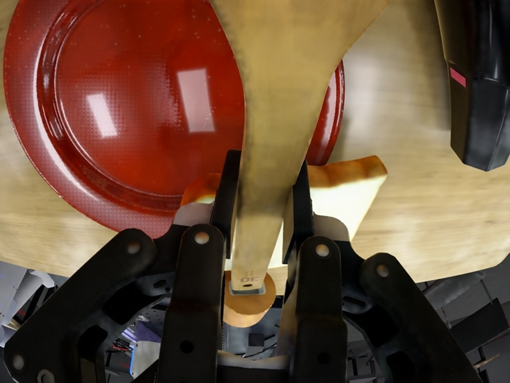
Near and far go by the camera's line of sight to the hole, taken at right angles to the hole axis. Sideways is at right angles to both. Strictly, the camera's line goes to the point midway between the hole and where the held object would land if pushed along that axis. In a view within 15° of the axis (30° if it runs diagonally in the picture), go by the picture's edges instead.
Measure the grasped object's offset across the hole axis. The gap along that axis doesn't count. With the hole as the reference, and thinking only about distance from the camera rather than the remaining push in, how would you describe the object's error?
Closer to the camera than the target
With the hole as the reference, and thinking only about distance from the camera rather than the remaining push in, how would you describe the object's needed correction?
Further from the camera
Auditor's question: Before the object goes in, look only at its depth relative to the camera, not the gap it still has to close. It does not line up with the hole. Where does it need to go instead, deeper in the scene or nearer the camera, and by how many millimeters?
Deeper in the scene, 8 mm
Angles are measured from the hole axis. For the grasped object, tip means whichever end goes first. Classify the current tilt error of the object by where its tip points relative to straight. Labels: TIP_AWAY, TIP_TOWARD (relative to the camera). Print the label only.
TIP_AWAY
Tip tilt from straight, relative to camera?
15° away from the camera.
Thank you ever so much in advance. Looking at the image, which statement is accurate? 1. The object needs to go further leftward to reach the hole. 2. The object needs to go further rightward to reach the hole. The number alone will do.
2
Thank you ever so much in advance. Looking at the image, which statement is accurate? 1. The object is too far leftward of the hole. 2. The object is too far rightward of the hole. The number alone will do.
1
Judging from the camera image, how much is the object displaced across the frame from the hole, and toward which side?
1 mm toward the left
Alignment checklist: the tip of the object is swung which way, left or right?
right
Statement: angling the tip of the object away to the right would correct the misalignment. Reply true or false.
false
